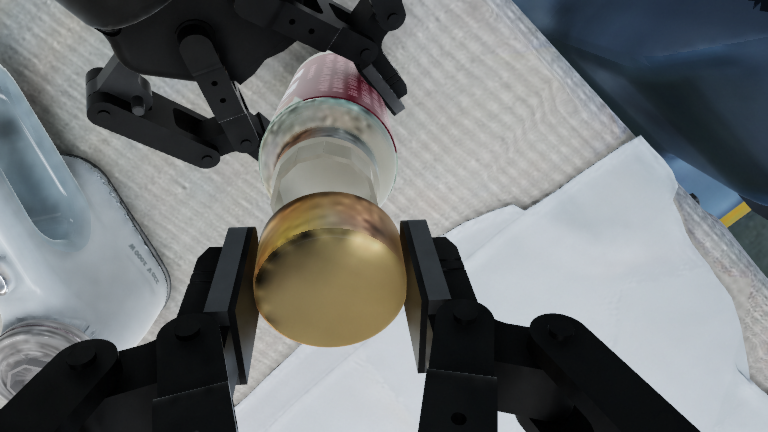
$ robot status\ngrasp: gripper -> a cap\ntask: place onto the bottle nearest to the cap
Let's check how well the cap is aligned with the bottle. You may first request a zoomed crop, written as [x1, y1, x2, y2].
[190, 130, 470, 410]
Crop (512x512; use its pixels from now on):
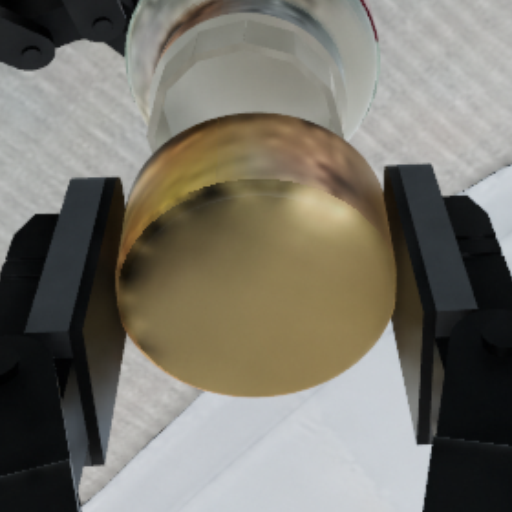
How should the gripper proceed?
Tilt the cap's tail end 2° left and 8° to the near side, pivoting on its leading end. Move the cap 3.1 mm left and 3.5 mm to the near side. Then slide it straight on.
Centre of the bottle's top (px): [245, 136]
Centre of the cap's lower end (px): [257, 223]
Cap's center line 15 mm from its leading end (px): [258, 284]
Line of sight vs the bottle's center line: 23°
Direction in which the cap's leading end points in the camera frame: [-0.08, -0.53, 0.84]
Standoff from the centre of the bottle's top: 26.0 mm
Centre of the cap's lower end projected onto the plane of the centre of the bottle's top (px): [261, 155]
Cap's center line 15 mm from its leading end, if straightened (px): [254, 273]
